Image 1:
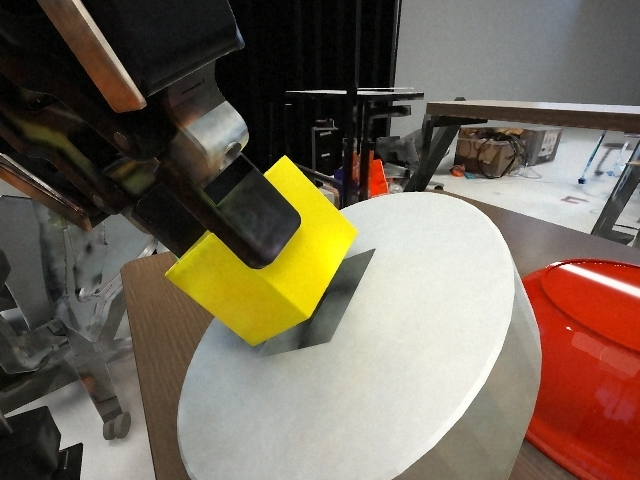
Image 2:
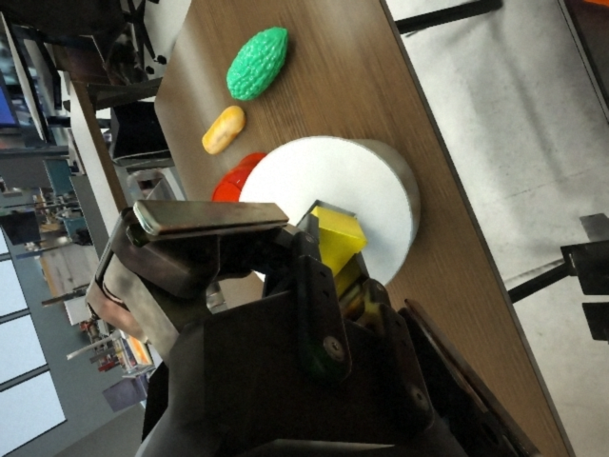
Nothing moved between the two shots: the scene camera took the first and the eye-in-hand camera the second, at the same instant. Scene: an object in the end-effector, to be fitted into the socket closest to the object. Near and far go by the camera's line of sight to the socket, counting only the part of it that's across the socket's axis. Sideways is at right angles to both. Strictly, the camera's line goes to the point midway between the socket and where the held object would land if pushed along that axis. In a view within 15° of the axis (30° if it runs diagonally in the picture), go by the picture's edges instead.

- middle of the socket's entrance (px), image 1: [318, 301]
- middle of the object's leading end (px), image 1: [307, 287]
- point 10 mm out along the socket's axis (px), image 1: [302, 282]
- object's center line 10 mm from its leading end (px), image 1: [287, 268]
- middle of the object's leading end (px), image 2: [318, 233]
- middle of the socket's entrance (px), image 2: [319, 229]
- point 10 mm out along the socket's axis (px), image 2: [317, 232]
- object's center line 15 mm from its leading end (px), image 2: [318, 242]
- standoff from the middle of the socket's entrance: 6.2 mm
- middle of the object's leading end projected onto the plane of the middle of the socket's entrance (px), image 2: [319, 231]
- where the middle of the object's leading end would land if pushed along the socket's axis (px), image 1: [316, 298]
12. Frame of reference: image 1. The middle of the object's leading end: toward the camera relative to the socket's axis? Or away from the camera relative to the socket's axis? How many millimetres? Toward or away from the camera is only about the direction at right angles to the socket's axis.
1.7 mm away
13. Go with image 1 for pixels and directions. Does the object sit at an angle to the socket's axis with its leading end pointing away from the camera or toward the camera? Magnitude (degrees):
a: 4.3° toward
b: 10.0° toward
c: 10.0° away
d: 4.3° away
b
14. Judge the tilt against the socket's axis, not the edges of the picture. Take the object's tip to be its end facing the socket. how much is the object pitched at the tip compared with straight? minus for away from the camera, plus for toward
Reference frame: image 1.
+10.0°
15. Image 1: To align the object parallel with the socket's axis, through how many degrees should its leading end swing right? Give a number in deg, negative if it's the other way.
-6.5
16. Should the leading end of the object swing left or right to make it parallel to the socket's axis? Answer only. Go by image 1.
left
